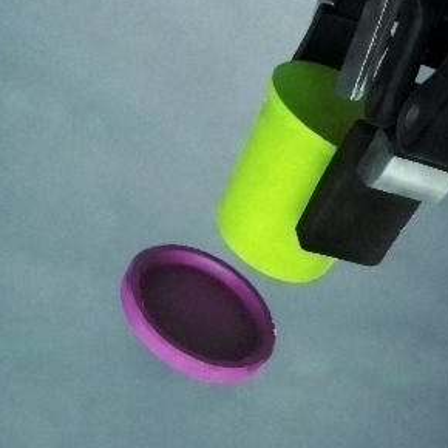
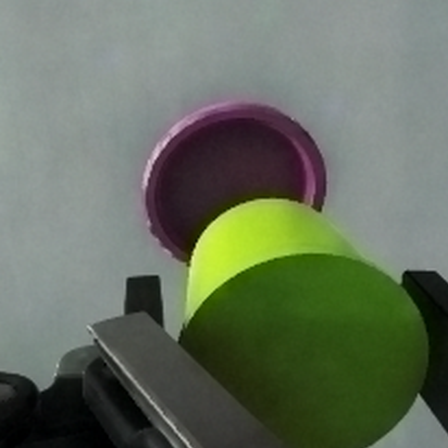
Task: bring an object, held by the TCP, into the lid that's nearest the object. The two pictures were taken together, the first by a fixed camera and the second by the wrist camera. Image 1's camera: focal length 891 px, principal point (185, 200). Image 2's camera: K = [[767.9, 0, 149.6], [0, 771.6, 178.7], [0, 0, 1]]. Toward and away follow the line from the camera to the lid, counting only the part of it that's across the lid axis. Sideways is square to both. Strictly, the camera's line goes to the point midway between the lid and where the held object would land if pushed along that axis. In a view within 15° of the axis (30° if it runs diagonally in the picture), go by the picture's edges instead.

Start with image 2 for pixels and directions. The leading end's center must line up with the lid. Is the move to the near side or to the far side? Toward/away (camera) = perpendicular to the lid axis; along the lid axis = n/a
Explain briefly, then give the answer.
Image 2: leading end at (266, 266), lid at (234, 192)
Image 1: leading end at (271, 238), lid at (202, 302)
Let g be the gap along the axis, d the offset away from image 2's camera, and s the offset to the right in image 2
s ≈ 0.9 mm
In image 2 it looks 19.6 mm out along the axis: 0.34 g + 0.94 d - 0.01 s = 19.6
In image 1 it looks 26.1 mm out along the axis: 0.79 g + 0.44 d + 0.43 s = 26.1
Solving: g = 26.2 mm, d = 11.4 mm
Answer: Near side
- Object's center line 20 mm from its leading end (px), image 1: (302, 184)
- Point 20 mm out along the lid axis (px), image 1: (231, 254)
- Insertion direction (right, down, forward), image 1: [-0.40, 0.74, 0.54]
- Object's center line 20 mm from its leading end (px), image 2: (283, 301)
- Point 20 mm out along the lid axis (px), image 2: (243, 217)
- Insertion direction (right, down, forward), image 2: [-0.02, -0.30, 0.95]
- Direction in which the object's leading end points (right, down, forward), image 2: [-0.04, -0.28, 0.96]
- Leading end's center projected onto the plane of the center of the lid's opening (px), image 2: (251, 227)
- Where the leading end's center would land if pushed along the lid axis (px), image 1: (232, 300)
